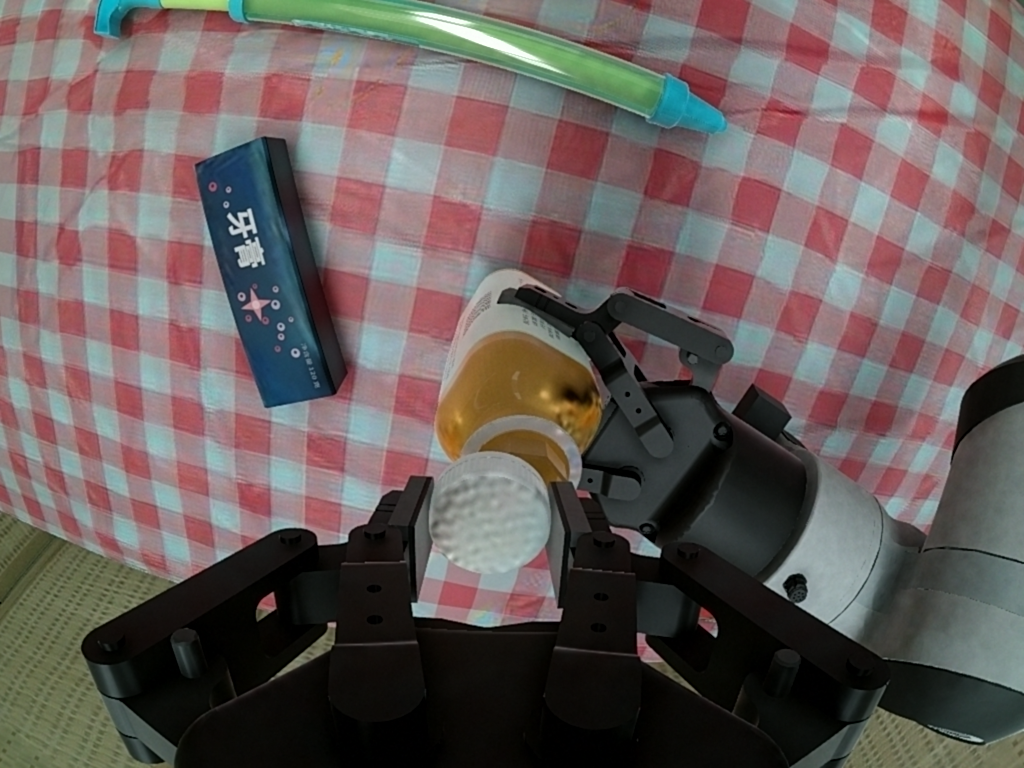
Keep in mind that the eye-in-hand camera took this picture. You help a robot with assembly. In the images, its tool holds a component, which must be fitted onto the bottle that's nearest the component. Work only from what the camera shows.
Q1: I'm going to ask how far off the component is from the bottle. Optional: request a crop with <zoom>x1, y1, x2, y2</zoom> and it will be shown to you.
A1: <zoom>350, 340, 630, 620</zoom>
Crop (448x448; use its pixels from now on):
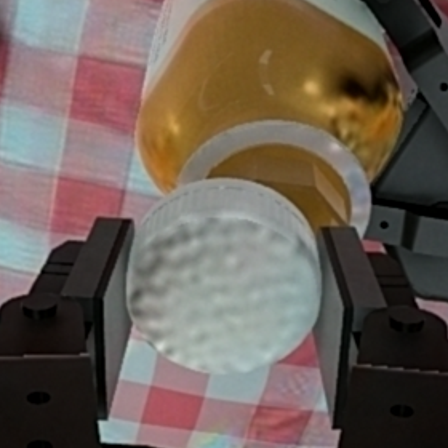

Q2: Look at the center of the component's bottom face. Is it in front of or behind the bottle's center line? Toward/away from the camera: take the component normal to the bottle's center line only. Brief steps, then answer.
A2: Leading end at [224, 262], bottle at [273, 241]
Gap along the axis ≈ 9.7 mm
Pushed straight on, it lands at [225, 232]
Its miss has a component of 8.6 px toward the viewer
Scale that way ≈ 4.01 px/mm
Offset = 8.6 / 4.01 = 2.1 mm
Answer: in front

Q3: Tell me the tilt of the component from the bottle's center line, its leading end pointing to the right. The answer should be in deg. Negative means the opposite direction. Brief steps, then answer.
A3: Leading end at [224, 262]
10 mm back along its center line: [223, 289]
If it were straight, that would be at [223, 295]
The difference has a component of 0.4 px to the right
At about 5.55 px/mm, that's 0.4 / 5.55 = 0.1 mm
Its back end leans asin(0.1 / 10) = 1° that way, so its leading end points to the left
Answer: -1

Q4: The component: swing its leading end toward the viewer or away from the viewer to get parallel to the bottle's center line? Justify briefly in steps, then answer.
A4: If it were straight, the component would be seen about 38° from end-on
It's seen about 30° from end-on
Its back end leans 38 - 30 = 8° toward the viewer, so its leading end points away from the viewer
Answer: toward

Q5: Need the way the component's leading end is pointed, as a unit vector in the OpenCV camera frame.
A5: [-0.02, -0.30, 0.95]

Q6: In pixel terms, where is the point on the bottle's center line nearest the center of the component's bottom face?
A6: [275, 270]
